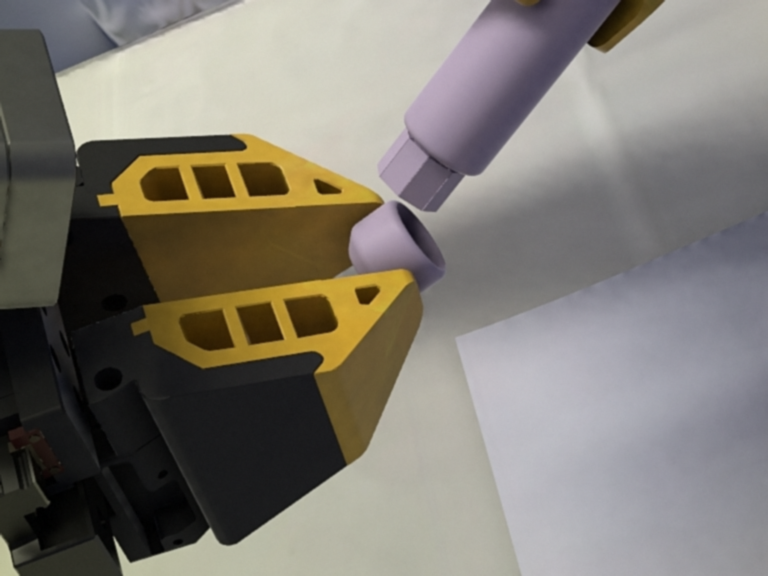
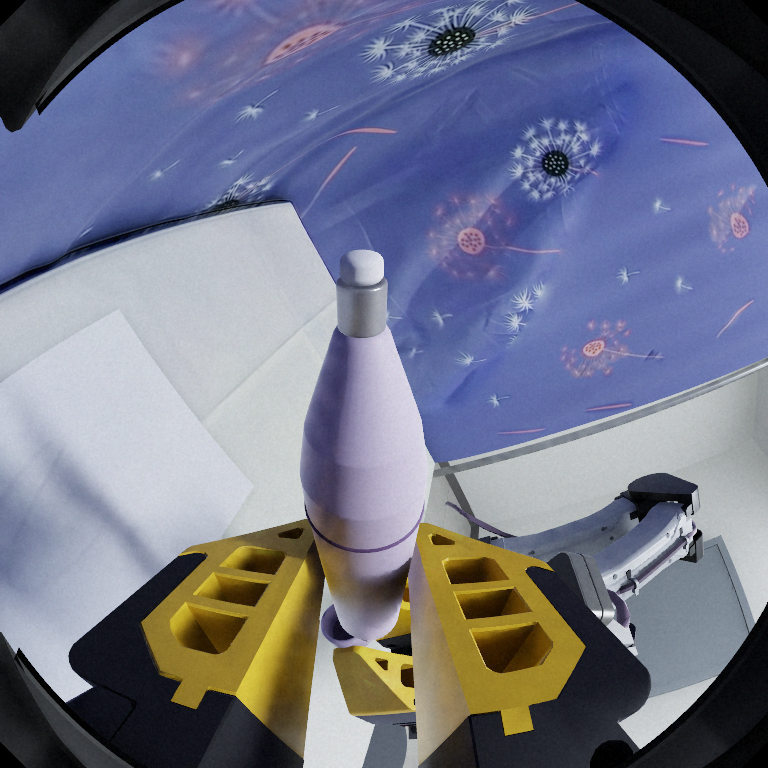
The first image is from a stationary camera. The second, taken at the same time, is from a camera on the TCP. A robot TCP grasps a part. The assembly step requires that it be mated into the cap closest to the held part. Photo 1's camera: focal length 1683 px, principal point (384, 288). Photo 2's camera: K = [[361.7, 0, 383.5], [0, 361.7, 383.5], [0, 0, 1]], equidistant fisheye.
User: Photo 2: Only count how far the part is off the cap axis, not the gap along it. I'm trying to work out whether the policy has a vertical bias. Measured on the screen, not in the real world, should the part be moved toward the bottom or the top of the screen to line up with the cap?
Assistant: Top
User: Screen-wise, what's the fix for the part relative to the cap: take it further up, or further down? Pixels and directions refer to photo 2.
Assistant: Take it further up on the screen.
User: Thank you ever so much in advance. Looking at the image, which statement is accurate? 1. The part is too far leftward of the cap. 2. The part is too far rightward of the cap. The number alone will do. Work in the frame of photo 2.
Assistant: 2
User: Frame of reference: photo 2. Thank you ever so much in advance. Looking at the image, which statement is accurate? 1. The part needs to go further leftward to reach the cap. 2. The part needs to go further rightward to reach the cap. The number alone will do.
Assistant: 1
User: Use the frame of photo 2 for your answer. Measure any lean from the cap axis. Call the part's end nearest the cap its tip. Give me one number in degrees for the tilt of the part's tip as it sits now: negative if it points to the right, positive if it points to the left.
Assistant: +16°
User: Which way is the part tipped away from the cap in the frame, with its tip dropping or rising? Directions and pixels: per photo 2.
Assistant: rising
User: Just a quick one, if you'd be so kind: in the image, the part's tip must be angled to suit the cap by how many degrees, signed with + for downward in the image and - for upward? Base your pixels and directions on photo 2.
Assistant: +7°
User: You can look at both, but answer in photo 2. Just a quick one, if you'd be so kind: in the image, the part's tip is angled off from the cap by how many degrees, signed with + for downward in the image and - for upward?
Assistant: -7°
